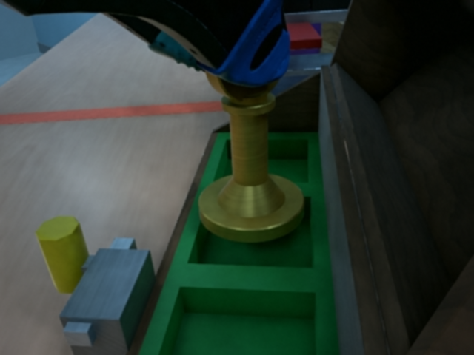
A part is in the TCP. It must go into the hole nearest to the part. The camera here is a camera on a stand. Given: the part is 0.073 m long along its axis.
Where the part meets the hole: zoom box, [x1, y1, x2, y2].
[80, 20, 370, 310]
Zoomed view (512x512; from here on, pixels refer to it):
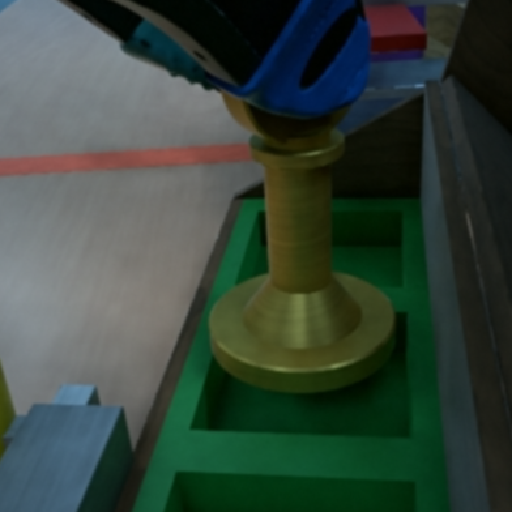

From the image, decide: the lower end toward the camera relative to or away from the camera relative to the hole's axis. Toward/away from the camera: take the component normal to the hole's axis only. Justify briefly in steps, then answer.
Lower end at (302, 336), hole at (308, 365)
Gap along the axis ≈ 3.7 mm
Pushed straight in, it lands at (303, 350)
Its miss has a component of 15.0 px away from the camera
Scale that way ≈ 2.76 px/mm
Offset = 15.0 / 2.76 = 5.4 mm
So: away

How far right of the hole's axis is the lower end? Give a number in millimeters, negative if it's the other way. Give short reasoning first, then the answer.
Lower end at (302, 336), hole at (308, 365)
Gap along the axis ≈ 3.7 mm
Pushed straight in, it lands at (303, 350)
Its miss has a component of 4.5 px left
Scale that way ≈ 4.6 px/mm
Offset = 4.5 / 4.6 = 1.0 mm
So: -1.0
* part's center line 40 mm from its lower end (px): (297, 164)
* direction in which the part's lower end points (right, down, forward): [0.04, 0.87, 0.50]
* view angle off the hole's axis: 53°
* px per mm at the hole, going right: 4.7
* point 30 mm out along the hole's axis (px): (302, 241)
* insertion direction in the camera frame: [0.06, 0.86, 0.51]
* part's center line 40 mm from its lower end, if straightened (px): (294, 165)
